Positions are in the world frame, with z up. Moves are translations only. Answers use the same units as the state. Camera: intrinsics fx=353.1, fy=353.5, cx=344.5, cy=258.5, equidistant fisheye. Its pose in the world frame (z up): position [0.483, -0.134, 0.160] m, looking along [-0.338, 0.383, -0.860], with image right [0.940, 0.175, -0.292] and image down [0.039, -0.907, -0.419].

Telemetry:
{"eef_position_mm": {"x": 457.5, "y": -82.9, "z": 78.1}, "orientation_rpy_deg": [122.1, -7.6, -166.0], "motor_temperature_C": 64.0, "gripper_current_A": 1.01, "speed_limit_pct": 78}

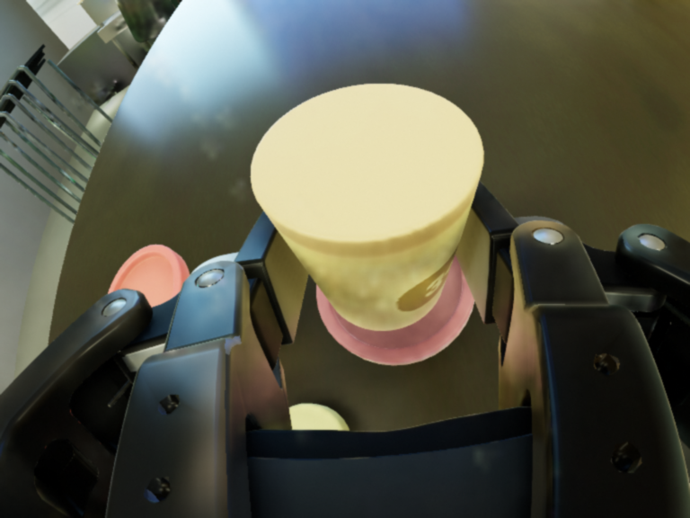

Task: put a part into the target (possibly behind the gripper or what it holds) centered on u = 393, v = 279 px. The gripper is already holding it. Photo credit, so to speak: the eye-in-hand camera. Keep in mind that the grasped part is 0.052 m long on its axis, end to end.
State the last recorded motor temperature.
64.0 C
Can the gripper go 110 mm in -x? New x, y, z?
{"x": 347.5, "y": -82.9, "z": 78.1}
